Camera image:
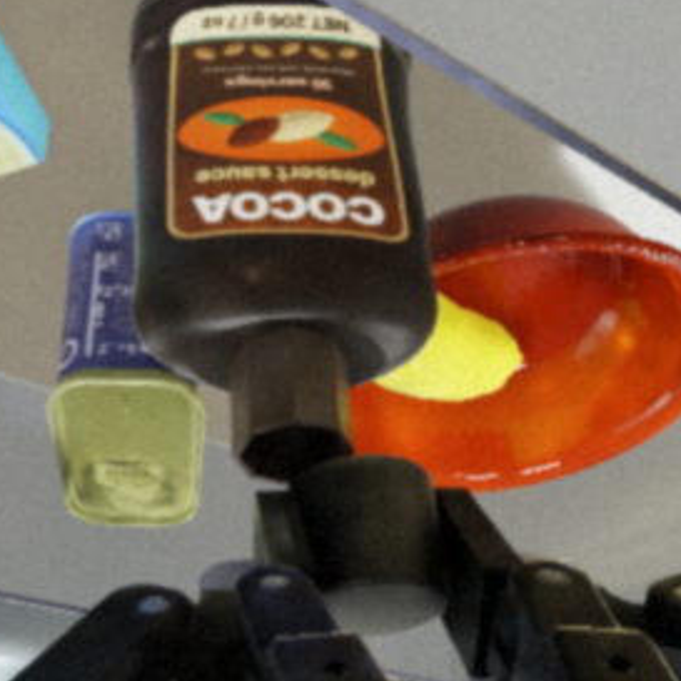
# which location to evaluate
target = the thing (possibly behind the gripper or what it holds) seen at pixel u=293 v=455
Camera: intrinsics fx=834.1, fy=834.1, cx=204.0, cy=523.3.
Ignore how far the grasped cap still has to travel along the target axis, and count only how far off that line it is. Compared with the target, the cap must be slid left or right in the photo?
Left
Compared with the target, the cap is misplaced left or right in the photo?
Right
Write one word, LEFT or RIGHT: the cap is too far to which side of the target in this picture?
RIGHT
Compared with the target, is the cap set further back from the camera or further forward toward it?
Further back
